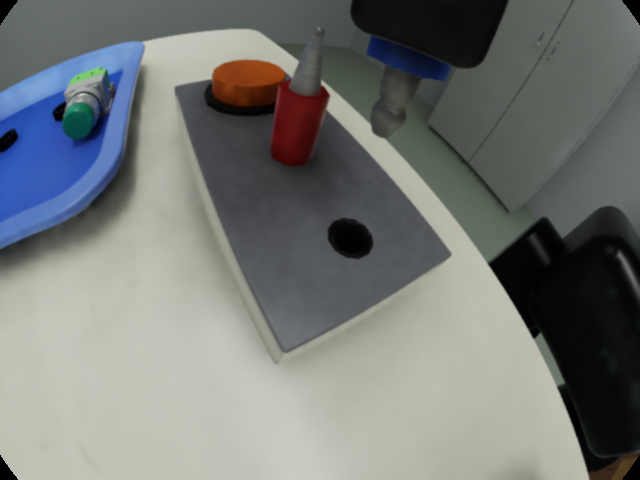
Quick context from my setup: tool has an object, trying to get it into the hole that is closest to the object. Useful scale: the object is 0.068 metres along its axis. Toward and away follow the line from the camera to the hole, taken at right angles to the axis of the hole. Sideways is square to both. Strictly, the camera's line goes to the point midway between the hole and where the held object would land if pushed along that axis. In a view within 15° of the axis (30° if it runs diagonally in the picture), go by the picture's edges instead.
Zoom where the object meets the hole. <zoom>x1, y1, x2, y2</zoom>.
<zoom>150, 60, 510, 420</zoom>
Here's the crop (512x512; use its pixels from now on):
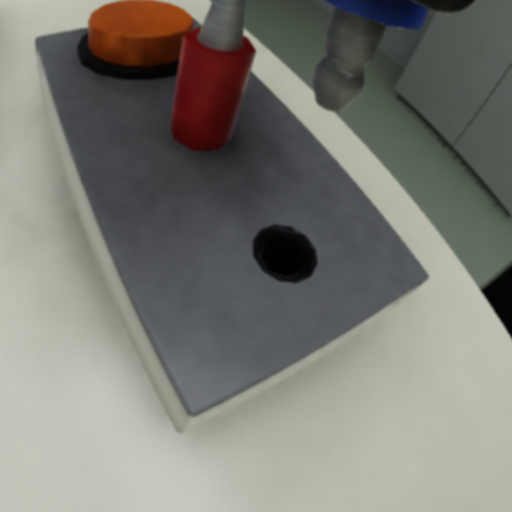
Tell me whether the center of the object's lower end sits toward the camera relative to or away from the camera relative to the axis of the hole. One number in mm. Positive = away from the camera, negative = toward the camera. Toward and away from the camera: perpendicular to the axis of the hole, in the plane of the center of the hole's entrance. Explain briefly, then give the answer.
Leading end at (329, 104), hole at (285, 252)
Gap along the axis ≈ 35.0 mm
Pushed straight in, it lands at (270, 229)
Its miss has a component of 12.9 px away from the camera
Scale that way ≈ 3.41 px/mm
Offset = 12.9 / 3.41 = 3.8 mm
Answer: 3.8
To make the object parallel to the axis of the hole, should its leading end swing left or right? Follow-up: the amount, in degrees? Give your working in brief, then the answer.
Leading end at (329, 104)
10 mm back along its center line: (348, 51)
If it were straight, that would be at (352, 54)
The difference has a component of 5.3 px left
At about 6.69 px/mm, that's 5.3 / 6.69 = 0.8 mm
Its tail end leans asin(0.8 / 10) = 5° that way, so its leading end points right
Answer: left, 5°
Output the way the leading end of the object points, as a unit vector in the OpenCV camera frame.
[-0.16, 0.57, 0.80]
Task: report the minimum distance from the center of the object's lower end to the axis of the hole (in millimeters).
6.7 mm
